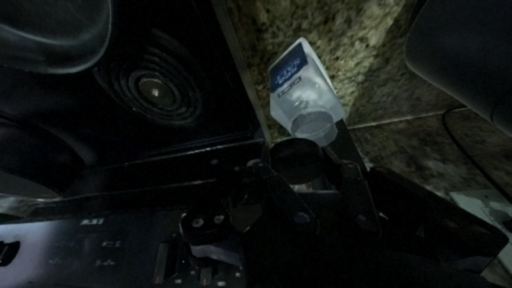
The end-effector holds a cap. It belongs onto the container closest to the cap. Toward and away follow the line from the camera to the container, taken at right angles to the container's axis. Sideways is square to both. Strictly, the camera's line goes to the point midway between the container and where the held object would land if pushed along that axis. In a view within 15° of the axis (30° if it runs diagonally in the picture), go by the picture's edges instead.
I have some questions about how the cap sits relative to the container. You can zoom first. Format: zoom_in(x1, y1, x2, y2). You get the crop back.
zoom_in(220, 50, 390, 220)
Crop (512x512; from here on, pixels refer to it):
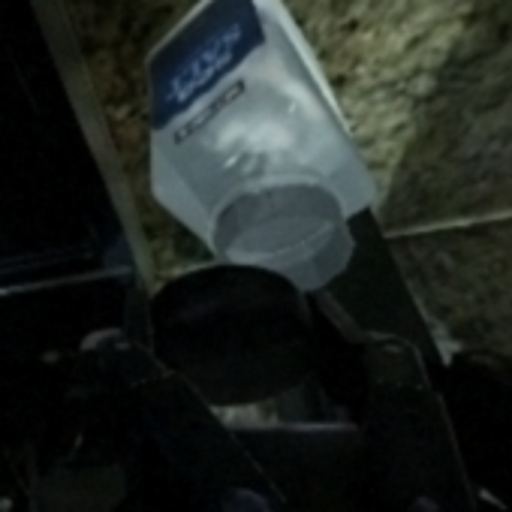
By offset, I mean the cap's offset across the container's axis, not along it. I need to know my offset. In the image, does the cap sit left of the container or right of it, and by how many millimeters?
Left of it, 25.0 mm
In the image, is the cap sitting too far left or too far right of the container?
Left
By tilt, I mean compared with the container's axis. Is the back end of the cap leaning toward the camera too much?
Yes
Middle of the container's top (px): [284, 260]
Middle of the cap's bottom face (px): [223, 319]
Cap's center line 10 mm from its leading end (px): [226, 343]
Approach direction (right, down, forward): [0.03, -0.78, 0.62]
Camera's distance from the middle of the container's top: 18.9 cm
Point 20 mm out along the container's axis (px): [295, 303]
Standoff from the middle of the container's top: 0.0275 m
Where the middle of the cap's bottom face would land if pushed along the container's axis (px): [214, 260]
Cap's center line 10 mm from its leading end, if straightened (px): [227, 344]
